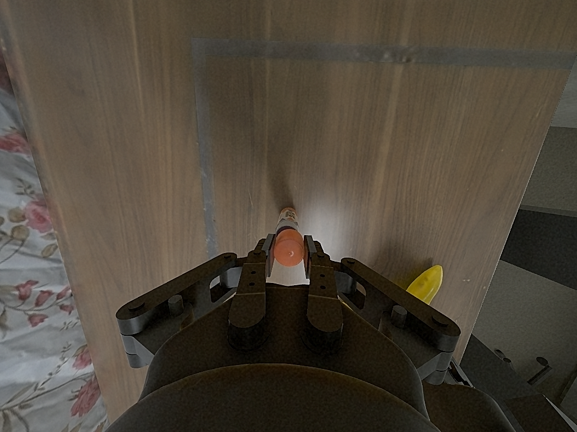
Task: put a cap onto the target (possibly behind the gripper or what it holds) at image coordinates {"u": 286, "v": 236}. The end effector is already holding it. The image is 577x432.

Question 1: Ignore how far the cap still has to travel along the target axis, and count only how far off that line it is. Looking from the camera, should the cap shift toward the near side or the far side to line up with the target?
Near side

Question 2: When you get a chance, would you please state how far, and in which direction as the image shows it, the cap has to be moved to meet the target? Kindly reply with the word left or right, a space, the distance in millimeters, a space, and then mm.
left 3 mm

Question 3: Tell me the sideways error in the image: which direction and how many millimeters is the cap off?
Right, 3 mm
